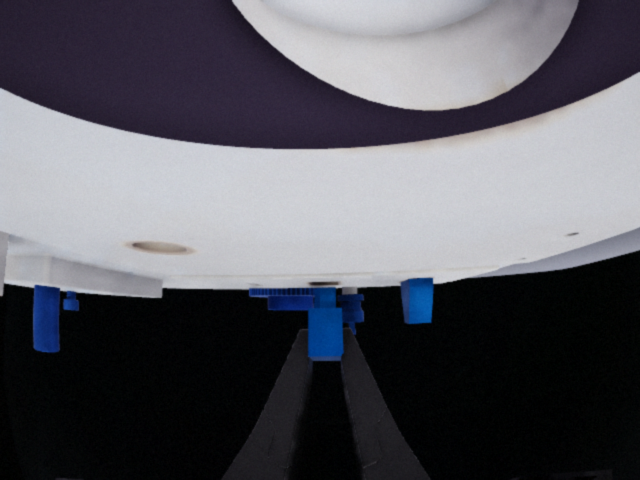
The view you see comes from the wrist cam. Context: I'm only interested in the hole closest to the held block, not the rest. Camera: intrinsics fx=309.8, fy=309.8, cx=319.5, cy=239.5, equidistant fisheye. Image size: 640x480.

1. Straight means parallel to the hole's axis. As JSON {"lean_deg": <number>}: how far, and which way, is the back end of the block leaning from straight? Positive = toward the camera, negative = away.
{"lean_deg": 14}
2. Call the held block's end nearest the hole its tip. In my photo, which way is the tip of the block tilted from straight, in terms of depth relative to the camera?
Away from the camera
